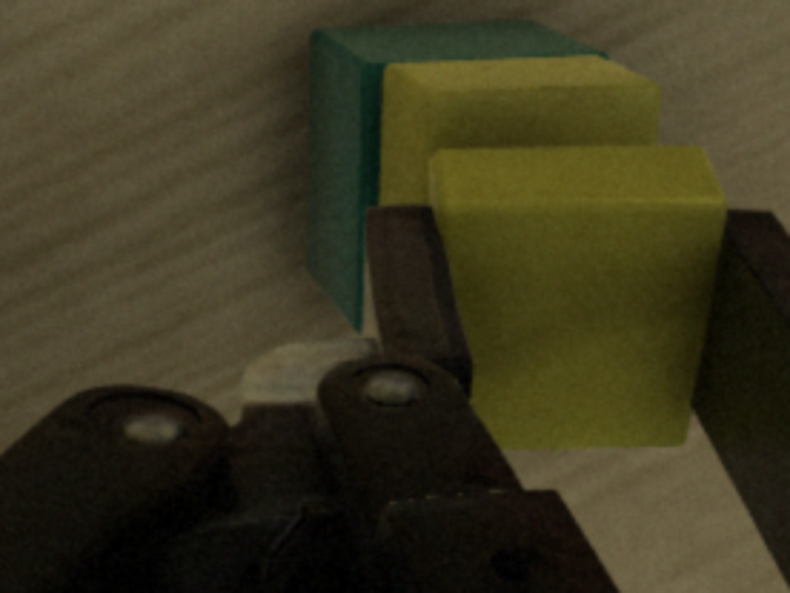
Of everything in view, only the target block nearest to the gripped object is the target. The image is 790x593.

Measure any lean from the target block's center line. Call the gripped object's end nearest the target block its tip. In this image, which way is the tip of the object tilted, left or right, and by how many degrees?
Right, 12.8 degrees
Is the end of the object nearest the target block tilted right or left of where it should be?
right
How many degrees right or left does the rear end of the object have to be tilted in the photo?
12.8° right.
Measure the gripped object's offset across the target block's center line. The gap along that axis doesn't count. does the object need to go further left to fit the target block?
no
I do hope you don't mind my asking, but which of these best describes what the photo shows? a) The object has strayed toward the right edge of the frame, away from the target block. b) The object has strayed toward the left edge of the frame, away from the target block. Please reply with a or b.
b
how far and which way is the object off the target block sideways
2 mm left
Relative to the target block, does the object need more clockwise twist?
Yes.
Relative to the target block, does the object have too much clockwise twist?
No.
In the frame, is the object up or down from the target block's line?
It's down from the line in the frame.
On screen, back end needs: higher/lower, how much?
Higher, 17.6°
